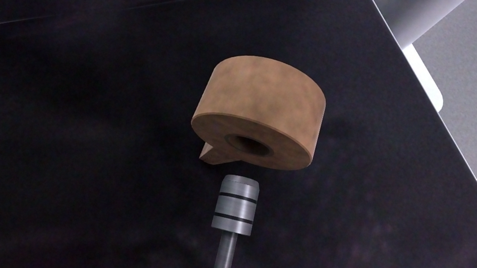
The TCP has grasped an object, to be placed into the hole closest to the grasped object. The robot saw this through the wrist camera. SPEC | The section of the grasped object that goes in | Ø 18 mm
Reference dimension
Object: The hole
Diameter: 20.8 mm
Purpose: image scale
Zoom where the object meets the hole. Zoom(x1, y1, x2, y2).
zoom(140, 58, 350, 268)
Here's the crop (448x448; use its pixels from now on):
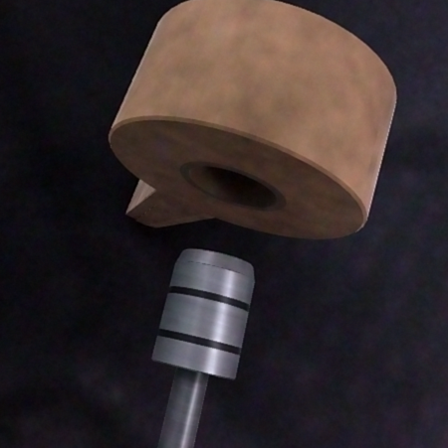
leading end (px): (217, 258)
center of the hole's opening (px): (232, 187)
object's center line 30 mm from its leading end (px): (186, 400)
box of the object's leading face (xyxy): [181, 247, 254, 269]
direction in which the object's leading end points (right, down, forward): [0.22, -0.92, 0.32]
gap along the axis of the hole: 15.3 mm
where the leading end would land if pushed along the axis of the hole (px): (238, 197)
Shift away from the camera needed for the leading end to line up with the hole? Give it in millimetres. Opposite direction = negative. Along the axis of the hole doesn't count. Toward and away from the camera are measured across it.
-5.1
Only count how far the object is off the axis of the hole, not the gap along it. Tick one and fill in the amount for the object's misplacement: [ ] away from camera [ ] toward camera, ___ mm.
Away from camera, 5.1 mm
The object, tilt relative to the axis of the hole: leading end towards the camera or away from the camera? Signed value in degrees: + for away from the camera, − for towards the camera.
-2
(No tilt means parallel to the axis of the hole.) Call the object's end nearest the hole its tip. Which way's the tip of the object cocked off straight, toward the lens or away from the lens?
Toward
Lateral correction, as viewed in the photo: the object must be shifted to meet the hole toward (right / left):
Left
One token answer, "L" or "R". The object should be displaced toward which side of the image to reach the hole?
L
